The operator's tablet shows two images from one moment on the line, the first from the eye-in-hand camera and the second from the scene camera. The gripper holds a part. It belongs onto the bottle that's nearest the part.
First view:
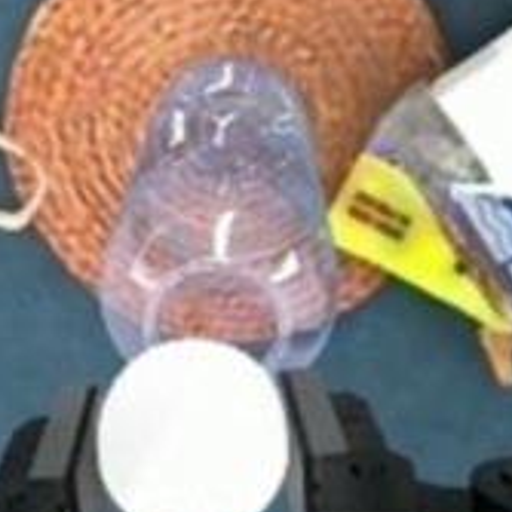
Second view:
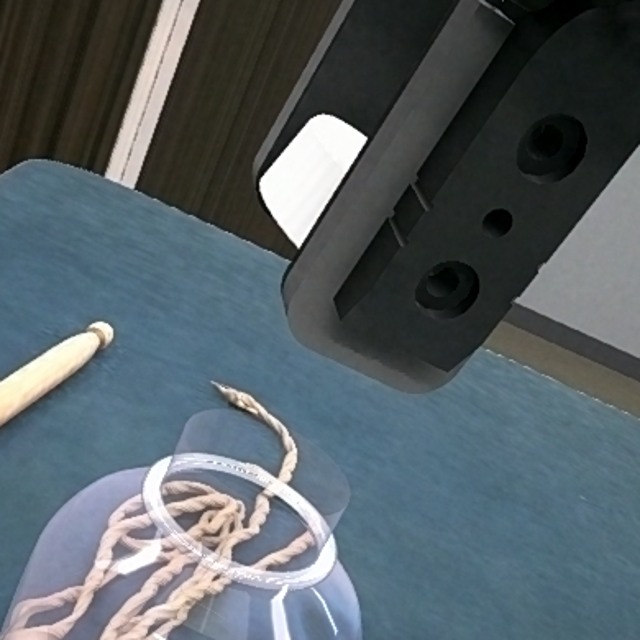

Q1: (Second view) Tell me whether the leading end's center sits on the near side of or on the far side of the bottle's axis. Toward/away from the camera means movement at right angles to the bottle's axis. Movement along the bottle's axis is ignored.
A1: far side
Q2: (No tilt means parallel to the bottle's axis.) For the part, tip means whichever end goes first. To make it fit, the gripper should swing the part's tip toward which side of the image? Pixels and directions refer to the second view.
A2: Right
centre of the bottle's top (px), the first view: (216, 327)
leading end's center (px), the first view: (193, 429)
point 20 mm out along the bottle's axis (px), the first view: (213, 372)
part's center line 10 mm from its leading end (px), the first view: (192, 446)
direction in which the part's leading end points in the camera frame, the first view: [-0.03, -0.10, 0.99]
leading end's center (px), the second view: (353, 262)
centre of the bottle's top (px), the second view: (242, 513)
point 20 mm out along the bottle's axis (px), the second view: (298, 399)
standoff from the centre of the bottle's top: 39 mm
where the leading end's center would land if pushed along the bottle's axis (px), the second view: (237, 502)
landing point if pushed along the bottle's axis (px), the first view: (203, 330)
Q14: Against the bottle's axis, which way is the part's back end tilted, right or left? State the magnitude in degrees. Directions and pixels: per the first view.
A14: right, 1°
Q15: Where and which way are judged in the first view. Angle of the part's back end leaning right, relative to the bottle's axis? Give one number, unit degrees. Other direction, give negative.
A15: 1
